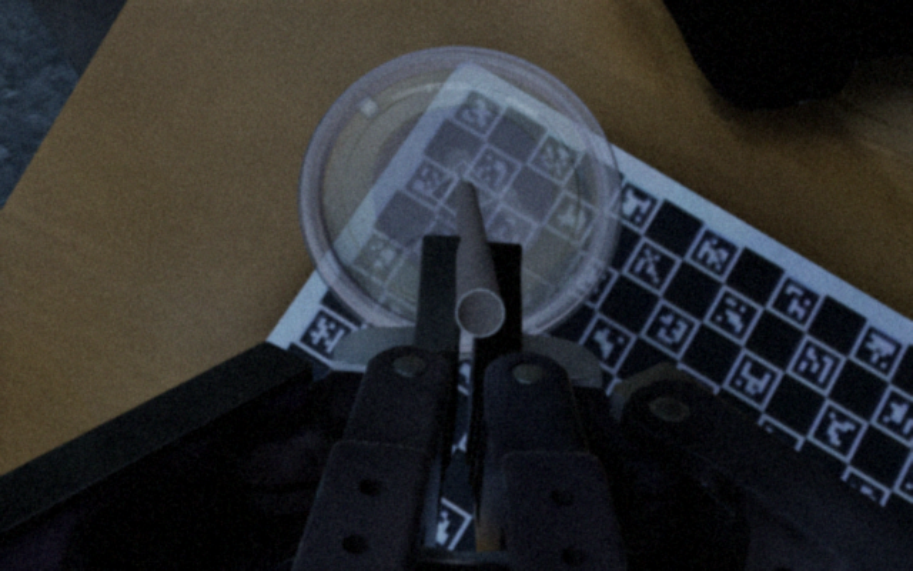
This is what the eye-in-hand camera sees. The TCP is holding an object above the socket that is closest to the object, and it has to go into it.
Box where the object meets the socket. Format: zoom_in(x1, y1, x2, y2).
zoom_in(370, 100, 530, 260)
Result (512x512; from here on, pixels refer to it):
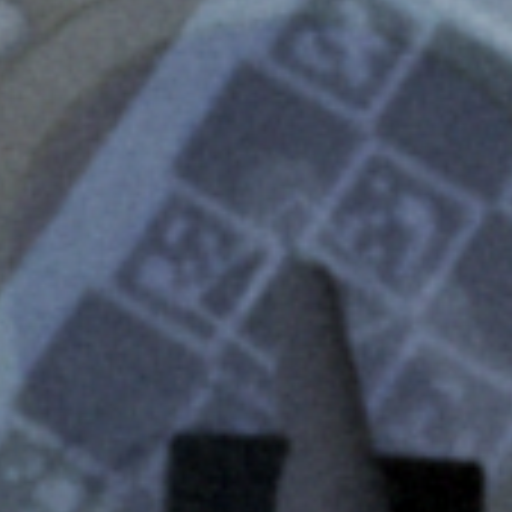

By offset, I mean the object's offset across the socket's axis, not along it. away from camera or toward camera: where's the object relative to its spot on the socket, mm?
toward camera, 1.0 mm

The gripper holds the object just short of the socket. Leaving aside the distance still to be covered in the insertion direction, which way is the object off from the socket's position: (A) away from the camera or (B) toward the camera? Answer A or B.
B

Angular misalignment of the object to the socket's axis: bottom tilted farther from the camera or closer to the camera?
Farther

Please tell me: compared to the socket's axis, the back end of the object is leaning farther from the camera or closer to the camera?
Closer
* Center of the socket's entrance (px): [305, 283]
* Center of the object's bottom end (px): [306, 288]
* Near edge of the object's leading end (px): [301, 320]
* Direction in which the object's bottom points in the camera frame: [0.00, -0.16, 0.99]
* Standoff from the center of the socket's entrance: 1.2 mm
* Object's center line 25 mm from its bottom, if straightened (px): [319, 192]
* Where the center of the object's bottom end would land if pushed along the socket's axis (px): [305, 293]
